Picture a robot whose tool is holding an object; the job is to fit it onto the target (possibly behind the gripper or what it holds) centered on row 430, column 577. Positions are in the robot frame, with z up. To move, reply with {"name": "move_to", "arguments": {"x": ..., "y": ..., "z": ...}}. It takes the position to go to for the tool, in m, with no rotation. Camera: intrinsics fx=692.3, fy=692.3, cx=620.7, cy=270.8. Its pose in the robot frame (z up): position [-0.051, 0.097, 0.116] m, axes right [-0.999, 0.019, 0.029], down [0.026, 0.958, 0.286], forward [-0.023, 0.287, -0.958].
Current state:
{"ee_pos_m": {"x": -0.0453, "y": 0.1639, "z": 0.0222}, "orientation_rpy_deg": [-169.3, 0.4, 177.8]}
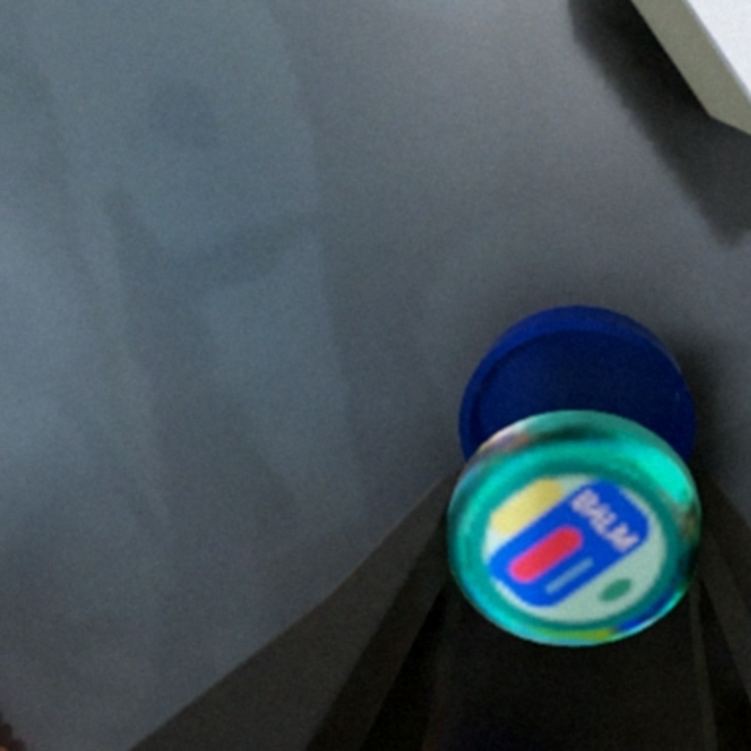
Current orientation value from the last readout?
[-169.3, 0.4, 177.8]
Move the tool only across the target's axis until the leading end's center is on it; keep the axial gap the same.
{"name": "move_to", "arguments": {"x": -0.0458, "y": 0.1513, "z": 0.0222}}
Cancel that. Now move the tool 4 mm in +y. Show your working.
Now at {"x": -0.0453, "y": 0.1639, "z": 0.0222}
Move by {"x": 0.0000, "y": 0.0040, "z": 0.0000}
x: -0.0453 + 0.0000 = -0.0453
y: 0.1639 + 0.0040 = 0.1679
z: 0.0222 + 0.0000 = 0.0222
So: {"name": "move_to", "arguments": {"x": -0.0453, "y": 0.1679, "z": 0.0222}}
